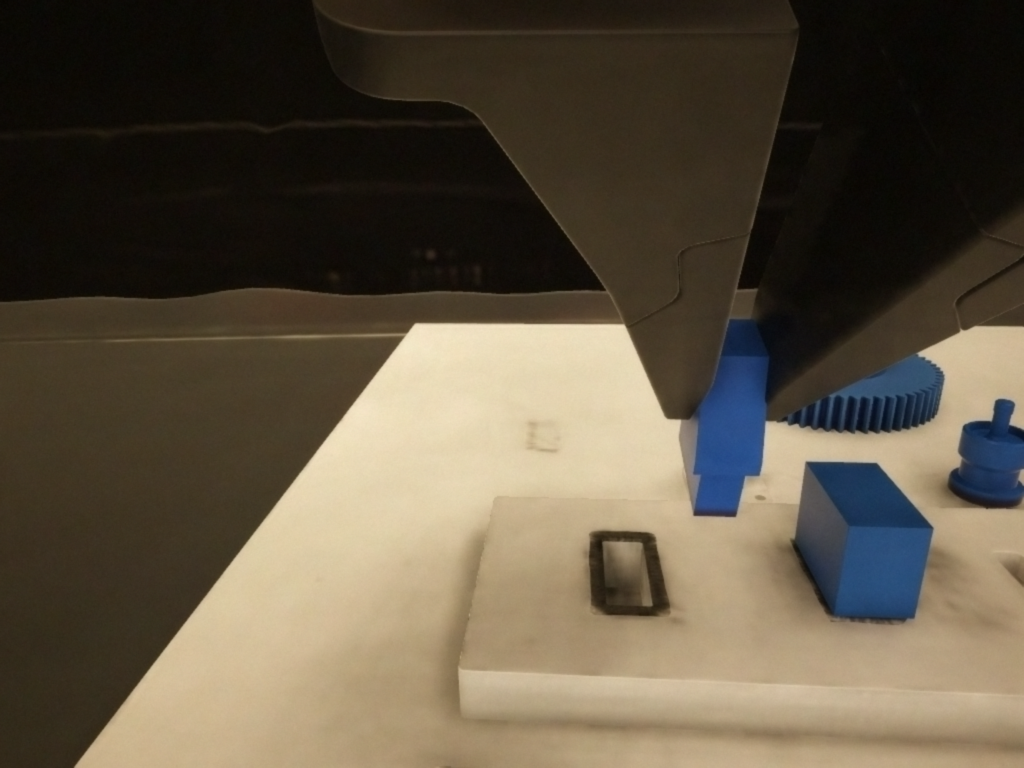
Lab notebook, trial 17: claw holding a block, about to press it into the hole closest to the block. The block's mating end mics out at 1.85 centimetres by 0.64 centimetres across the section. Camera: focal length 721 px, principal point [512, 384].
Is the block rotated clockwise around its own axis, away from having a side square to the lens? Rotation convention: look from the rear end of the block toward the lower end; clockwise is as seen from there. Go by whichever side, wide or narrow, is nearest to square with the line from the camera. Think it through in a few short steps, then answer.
Across its lower end, its midline runs from [685, 474] to [725, 475]
Square to the camera, that would run from [685, 470] to [725, 478]
So it's rolled about 15° counterclockwise
=> No
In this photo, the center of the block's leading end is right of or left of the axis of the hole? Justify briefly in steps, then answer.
Lower end at [705, 474], hole at [625, 569]
Gap along the axis ≈ 17.2 mm
Pushed straight in, it lands at [697, 564]
Its miss has a component of 71.6 px right
Scale that way ≈ 6.03 px/mm
Offset = 71.6 / 6.03 = 11.9 mm
=> Right
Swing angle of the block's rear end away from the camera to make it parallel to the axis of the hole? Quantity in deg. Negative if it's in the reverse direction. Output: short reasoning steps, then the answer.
If it were straight, the block would be seen about 63° from end-on
It's seen about 48° from end-on
Its rear end leans 63 - 48 = 15° toward the camera, so its lower end points away from the camera
=> 15
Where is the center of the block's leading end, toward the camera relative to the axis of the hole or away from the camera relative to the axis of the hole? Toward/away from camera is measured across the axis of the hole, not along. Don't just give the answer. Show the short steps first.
Lower end at [705, 474], hole at [625, 569]
Gap along the axis ≈ 17.2 mm
Pushed straight in, it lands at [697, 564]
Its miss has a component of 13.4 px away from the camera
Scale that way ≈ 3.38 px/mm
Offset = 13.4 / 3.38 = 4.0 mm
=> Away
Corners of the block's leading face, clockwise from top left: [678, 437], [716, 437], [736, 517], [693, 515]
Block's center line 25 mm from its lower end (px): [729, 345]
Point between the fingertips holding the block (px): [709, 402]
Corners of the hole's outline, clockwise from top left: [601, 537], [643, 538], [654, 606], [605, 605]
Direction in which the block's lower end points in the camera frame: [0.02, 0.81, 0.59]
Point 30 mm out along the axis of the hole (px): [633, 405]
